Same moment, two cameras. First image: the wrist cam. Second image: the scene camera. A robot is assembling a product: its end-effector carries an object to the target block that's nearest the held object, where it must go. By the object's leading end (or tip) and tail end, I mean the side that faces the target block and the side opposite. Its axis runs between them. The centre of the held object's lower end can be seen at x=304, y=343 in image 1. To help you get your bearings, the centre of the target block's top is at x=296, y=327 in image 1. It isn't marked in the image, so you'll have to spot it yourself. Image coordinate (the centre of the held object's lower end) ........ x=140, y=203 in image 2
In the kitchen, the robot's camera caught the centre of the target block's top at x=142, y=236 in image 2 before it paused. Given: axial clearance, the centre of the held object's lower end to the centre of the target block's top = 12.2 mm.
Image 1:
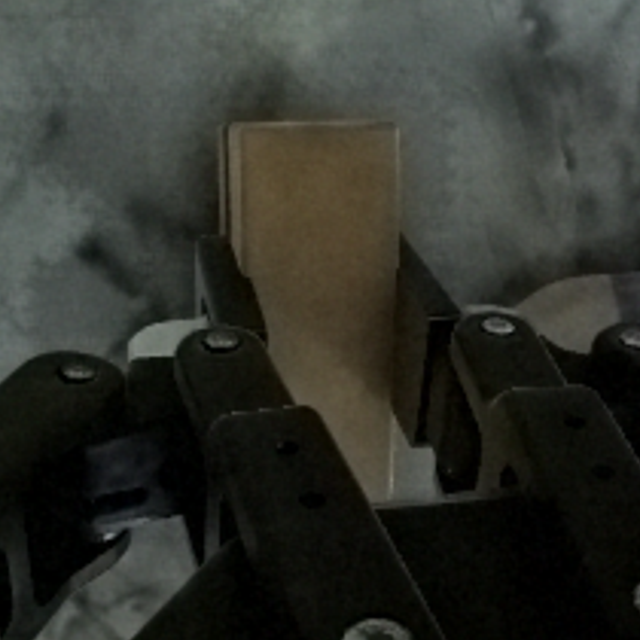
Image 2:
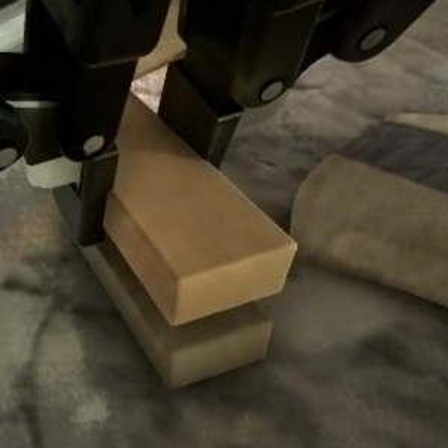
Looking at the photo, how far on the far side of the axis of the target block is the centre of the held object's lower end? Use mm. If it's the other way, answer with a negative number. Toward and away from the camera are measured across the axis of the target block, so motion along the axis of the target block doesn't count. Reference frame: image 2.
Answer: -0.5
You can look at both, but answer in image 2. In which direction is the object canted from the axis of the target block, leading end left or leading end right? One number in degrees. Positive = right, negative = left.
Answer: -3
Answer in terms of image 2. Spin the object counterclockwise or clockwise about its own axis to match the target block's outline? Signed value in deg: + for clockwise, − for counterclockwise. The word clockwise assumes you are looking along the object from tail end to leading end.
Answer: 0
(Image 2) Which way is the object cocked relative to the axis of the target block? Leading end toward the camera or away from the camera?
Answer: away
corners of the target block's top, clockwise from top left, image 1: x=222, y=121, x=361, y=119, x=359, y=514, x=229, y=521
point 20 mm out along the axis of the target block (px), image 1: x=314, y=351
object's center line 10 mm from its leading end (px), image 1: x=316, y=359
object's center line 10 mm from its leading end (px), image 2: x=142, y=172
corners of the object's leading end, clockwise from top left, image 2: x=46, y=143, x=120, y=121, x=282, y=293, x=171, y=329
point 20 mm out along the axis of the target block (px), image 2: x=141, y=177
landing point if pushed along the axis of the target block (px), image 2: x=141, y=238
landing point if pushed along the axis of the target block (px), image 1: x=293, y=329
